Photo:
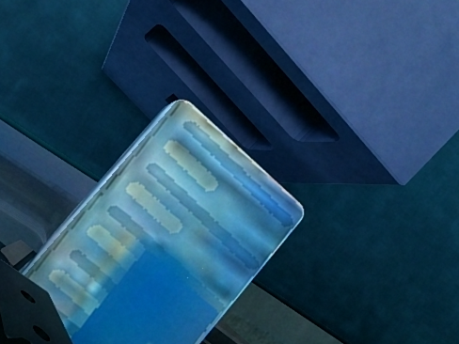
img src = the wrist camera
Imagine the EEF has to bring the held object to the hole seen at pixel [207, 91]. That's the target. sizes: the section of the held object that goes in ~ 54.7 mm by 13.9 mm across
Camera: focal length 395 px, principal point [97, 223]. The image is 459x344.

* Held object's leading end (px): [236, 152]
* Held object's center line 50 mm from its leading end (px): [134, 272]
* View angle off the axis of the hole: 67°
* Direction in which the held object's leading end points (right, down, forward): [0.65, -0.76, 0.04]
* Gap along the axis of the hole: 14.1 mm
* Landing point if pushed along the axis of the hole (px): [267, 120]

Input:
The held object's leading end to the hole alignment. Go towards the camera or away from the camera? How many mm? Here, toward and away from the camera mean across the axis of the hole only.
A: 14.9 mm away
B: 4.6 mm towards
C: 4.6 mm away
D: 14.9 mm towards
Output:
A

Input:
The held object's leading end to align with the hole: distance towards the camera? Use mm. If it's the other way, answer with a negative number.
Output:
-14.9

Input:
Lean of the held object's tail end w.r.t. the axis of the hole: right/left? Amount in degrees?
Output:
Right, 3°

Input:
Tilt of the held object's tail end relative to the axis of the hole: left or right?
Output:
Right

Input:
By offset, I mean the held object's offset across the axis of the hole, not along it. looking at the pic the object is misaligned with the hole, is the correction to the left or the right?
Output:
to the left

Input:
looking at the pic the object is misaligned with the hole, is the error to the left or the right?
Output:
to the right

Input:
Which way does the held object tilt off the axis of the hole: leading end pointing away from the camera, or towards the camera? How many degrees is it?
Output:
Away, 3°

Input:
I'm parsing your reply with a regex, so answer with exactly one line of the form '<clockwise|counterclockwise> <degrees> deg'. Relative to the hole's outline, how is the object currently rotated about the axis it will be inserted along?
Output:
counterclockwise 6 deg

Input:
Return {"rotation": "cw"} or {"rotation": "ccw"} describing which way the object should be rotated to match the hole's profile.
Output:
{"rotation": "cw"}
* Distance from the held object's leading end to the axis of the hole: 25.9 mm
